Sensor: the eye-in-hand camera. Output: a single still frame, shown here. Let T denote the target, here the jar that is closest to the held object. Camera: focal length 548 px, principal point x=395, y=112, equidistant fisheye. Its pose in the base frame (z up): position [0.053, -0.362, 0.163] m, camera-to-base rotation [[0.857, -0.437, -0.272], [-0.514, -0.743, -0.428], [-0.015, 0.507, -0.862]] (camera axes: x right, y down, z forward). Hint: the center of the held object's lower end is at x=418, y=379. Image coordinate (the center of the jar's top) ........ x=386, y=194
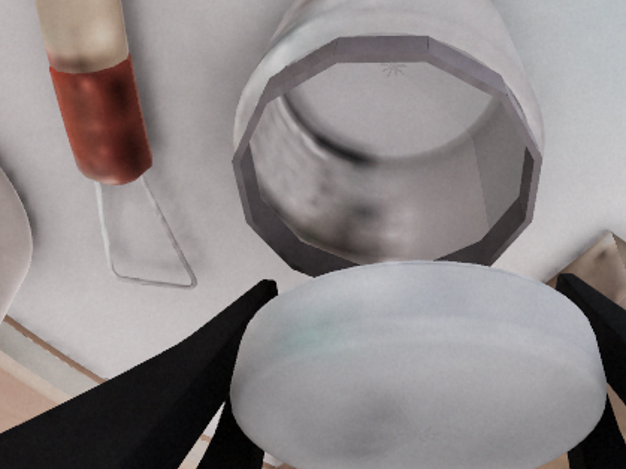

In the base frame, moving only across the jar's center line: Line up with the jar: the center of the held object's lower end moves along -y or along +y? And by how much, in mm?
22.4 mm +y

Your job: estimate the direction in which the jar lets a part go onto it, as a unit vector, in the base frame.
[0.00, 0.00, -1.00]

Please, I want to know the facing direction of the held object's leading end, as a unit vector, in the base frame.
[0.01, 0.01, -1.00]

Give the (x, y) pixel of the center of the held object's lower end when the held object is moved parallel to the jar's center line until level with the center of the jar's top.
x=416, y=282

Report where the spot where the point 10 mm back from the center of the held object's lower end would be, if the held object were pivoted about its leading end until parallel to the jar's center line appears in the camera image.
x=419, y=430

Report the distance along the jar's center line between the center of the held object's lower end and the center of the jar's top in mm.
22.9 mm

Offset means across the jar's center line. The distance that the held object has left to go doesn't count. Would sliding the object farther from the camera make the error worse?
Yes

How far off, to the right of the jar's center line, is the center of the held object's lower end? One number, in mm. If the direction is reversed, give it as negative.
5.8

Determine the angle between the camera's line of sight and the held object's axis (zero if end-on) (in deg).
59

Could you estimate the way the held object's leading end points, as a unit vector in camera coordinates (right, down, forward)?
[0.02, -0.52, 0.86]

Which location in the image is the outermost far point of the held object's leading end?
x=414, y=448

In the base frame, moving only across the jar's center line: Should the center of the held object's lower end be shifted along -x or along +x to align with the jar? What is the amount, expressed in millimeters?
6.6 mm +x
